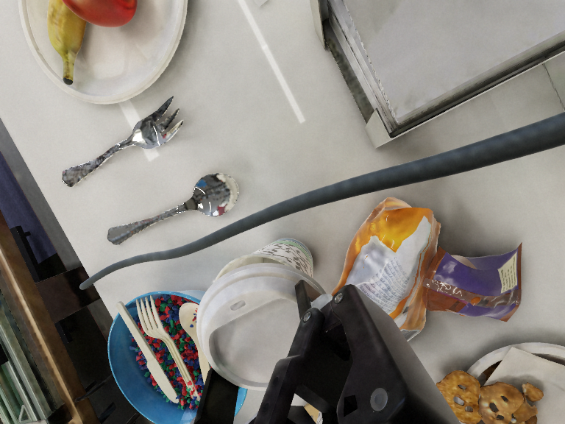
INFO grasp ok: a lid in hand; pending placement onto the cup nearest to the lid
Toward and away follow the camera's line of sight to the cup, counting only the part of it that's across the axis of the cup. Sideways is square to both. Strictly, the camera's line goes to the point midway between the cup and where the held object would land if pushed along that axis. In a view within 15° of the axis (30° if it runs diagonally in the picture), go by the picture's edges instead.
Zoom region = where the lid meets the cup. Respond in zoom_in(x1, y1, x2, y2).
zoom_in(160, 140, 440, 420)
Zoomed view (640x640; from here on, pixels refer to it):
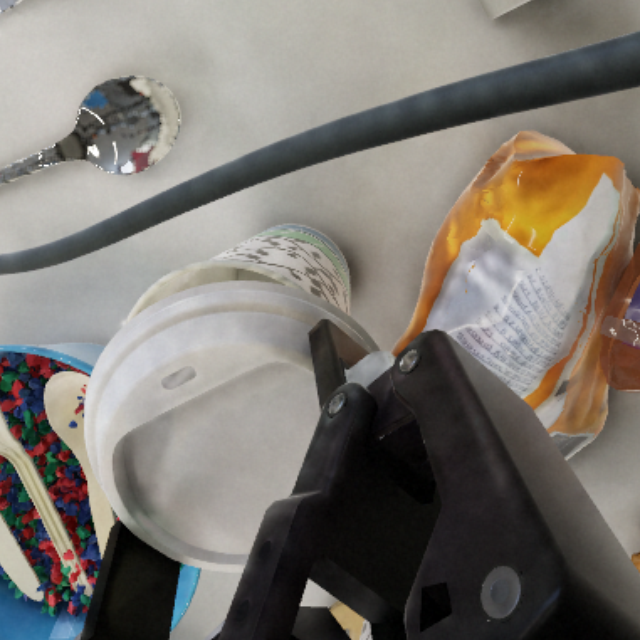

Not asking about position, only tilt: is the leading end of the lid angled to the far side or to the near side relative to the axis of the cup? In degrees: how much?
1° to the near side

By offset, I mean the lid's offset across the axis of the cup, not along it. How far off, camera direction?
15.2 mm too close to the camera.

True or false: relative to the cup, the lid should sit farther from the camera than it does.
True

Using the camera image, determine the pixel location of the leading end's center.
x=242, y=422

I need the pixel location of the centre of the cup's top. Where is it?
x=230, y=380

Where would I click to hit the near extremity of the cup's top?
x=285, y=277

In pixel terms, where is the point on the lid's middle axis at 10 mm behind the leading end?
x=241, y=446

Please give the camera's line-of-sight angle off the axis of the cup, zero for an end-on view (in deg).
32

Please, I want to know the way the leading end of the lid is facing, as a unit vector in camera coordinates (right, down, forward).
[-0.04, -0.30, 0.95]

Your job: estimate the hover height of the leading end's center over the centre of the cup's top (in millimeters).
40.0

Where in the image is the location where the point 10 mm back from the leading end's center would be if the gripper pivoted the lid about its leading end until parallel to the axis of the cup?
x=232, y=441

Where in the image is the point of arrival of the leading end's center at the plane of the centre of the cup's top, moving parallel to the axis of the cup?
x=272, y=360
